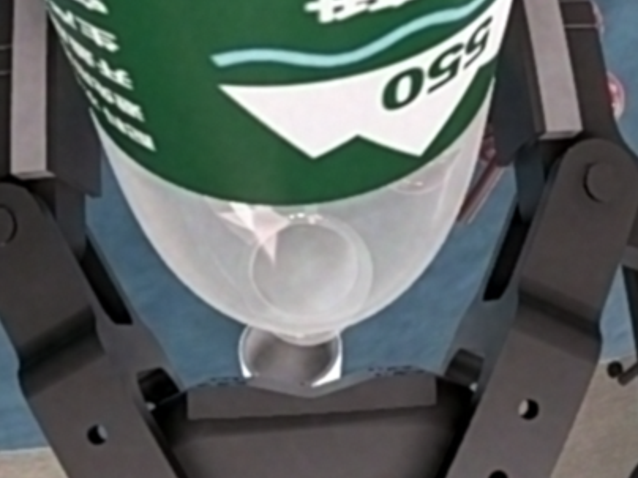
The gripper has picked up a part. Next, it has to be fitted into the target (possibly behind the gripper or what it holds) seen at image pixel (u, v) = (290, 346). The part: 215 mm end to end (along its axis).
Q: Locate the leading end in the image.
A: x=306, y=299

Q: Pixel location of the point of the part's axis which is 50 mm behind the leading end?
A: x=300, y=203

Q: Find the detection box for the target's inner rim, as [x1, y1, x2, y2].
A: [245, 310, 334, 385]

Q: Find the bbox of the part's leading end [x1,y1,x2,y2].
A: [258, 255, 355, 345]

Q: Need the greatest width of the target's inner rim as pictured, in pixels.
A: 89 px

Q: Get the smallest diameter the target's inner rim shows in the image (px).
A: 74 px

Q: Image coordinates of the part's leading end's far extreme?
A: x=303, y=255

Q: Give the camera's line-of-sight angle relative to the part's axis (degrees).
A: 23°

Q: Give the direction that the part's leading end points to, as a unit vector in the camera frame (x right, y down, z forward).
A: [0.14, 0.48, 0.87]

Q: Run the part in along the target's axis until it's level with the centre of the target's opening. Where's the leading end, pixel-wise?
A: x=310, y=367

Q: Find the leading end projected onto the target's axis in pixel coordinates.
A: x=283, y=277

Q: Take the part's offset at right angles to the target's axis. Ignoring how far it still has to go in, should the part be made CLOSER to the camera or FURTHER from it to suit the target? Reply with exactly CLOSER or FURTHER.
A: FURTHER

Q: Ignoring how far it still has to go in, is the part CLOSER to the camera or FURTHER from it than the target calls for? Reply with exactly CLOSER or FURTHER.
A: CLOSER

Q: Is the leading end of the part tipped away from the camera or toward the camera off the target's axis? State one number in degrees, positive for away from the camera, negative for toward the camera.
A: 12

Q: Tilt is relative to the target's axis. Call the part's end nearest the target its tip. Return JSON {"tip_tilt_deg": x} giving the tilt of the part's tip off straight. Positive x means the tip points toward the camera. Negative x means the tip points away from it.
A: {"tip_tilt_deg": -12}
